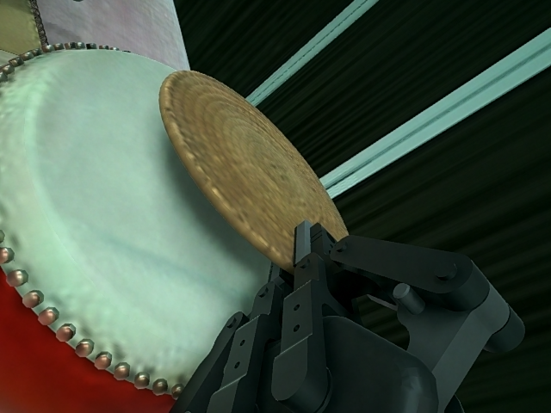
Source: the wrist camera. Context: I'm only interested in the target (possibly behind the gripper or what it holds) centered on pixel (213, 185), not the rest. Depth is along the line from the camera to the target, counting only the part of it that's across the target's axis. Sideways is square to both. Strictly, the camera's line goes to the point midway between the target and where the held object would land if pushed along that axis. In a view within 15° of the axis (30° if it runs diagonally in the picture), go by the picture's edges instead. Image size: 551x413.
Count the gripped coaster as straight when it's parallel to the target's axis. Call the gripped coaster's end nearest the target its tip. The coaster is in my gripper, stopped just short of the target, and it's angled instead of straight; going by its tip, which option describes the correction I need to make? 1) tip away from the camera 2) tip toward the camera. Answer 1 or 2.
1

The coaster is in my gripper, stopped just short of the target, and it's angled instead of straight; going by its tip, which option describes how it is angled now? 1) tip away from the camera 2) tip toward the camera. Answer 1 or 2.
2

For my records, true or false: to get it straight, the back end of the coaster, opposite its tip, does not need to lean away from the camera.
True

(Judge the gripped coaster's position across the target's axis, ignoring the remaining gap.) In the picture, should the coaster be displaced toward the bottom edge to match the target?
No

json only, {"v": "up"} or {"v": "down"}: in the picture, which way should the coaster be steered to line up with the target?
{"v": "up"}

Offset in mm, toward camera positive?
-21 mm

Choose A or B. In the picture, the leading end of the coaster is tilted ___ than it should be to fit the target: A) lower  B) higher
A
